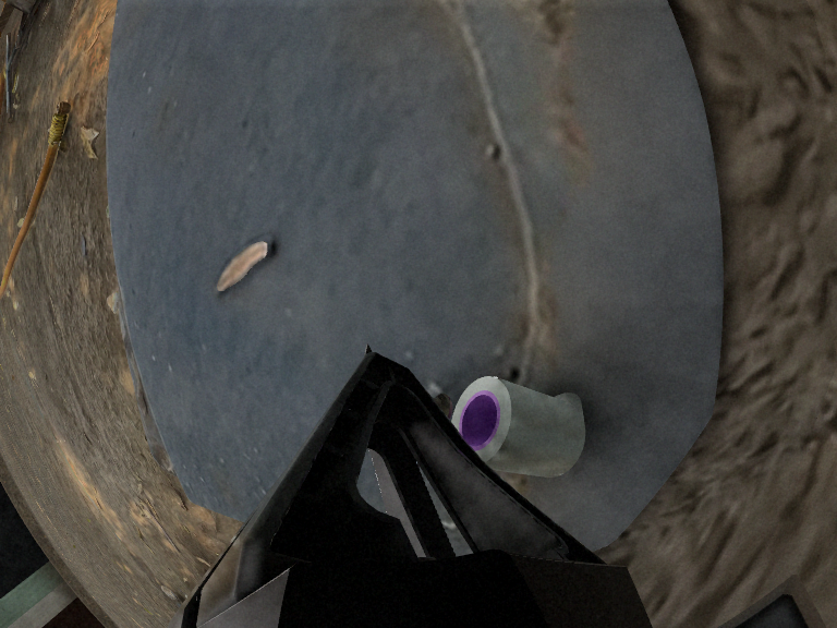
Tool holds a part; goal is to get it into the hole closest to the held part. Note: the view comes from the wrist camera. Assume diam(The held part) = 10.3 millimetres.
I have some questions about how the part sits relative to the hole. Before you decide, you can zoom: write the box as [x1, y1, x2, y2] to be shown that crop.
[410, 380, 530, 500]
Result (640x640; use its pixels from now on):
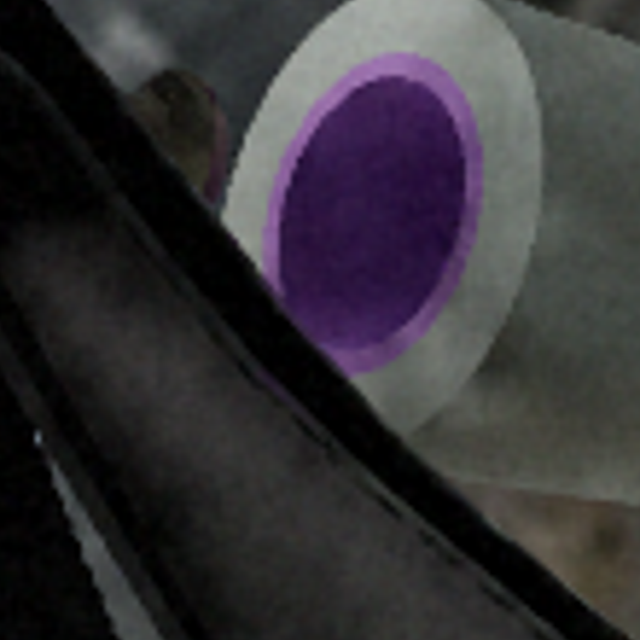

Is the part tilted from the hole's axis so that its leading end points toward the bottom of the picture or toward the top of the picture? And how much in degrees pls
1° up

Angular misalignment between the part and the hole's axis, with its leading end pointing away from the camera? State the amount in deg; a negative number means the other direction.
0

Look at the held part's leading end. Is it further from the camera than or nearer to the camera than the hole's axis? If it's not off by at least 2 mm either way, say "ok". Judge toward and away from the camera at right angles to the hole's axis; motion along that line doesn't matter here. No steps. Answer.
Further

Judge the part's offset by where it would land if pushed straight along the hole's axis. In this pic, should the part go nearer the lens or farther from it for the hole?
Nearer
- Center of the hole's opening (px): [367, 212]
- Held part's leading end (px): [187, 167]
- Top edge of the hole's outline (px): [404, 76]
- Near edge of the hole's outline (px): [457, 236]
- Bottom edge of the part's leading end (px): [162, 256]
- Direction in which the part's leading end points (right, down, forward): [0.84, 0.34, 0.43]
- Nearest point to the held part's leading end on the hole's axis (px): [221, 174]
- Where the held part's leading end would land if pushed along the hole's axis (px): [331, 205]
